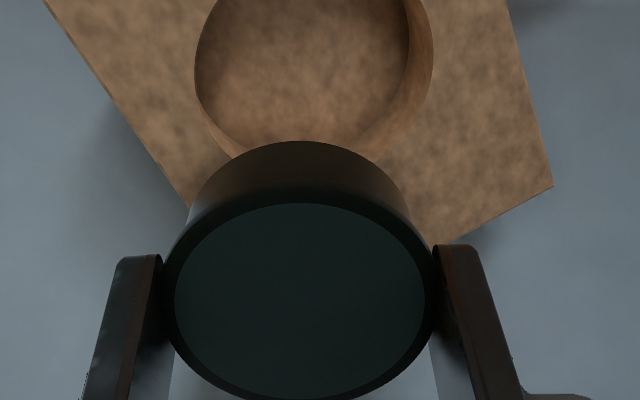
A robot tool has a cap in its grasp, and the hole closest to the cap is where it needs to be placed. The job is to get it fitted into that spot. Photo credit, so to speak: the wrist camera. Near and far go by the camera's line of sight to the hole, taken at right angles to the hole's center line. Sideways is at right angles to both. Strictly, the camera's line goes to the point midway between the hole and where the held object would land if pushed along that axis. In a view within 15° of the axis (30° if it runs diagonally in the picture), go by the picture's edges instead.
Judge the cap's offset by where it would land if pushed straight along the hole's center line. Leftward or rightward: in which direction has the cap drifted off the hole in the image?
Leftward

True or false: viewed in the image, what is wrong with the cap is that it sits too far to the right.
False

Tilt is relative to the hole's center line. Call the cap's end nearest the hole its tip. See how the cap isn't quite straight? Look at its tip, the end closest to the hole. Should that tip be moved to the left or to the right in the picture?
Left

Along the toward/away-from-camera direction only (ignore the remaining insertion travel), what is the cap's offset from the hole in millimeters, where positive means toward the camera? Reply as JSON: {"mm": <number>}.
{"mm": -25.3}

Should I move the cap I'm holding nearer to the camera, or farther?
I should move it nearer.
